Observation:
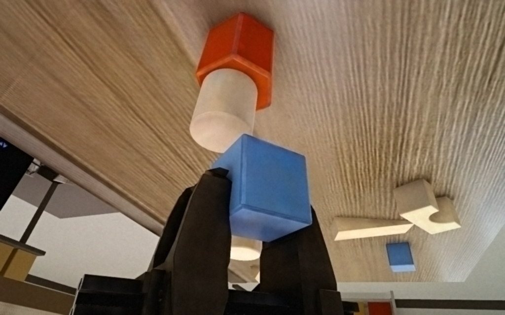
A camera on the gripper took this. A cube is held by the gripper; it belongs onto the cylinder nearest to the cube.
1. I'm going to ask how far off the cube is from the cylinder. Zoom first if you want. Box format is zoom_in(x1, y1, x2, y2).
zoom_in(150, 20, 420, 290)
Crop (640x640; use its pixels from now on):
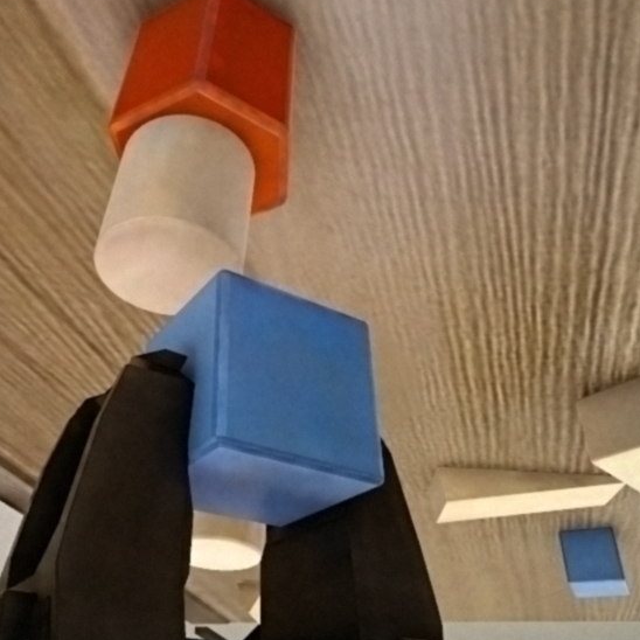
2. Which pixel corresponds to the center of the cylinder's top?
x=167, y=272
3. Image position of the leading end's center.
x=254, y=332
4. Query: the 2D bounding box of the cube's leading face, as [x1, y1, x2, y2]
[143, 264, 371, 384]
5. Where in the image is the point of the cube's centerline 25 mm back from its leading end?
x=254, y=468
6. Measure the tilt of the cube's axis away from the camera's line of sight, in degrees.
58°
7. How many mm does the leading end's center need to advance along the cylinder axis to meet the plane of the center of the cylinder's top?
15.3 mm
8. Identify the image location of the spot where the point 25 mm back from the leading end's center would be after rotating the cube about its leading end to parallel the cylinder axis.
x=242, y=463
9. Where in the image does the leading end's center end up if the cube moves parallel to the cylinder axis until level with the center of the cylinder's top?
x=260, y=266
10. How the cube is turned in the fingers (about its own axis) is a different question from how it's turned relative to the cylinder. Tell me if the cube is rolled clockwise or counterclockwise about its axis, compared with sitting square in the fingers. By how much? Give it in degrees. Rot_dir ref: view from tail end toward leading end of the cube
counterclockwise, 1°
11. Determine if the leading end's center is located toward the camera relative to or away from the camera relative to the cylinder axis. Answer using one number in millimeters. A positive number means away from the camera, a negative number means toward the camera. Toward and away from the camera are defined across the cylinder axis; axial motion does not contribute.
-5.5
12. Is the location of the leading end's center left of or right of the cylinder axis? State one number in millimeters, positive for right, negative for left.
17.3
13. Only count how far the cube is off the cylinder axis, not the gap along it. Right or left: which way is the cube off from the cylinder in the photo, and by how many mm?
Right, 17.3 mm
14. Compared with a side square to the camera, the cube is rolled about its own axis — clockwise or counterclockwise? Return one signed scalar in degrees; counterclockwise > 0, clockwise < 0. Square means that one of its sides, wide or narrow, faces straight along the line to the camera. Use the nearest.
-33
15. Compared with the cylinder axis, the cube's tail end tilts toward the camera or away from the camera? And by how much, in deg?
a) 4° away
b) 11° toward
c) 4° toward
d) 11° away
a
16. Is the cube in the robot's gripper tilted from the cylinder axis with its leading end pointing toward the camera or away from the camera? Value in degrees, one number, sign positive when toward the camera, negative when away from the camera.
4
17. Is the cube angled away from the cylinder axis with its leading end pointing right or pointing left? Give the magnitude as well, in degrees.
left, 5°
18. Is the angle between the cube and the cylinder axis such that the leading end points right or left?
left
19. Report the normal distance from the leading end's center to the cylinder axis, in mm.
18.1 mm
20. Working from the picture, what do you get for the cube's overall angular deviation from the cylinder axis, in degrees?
6°
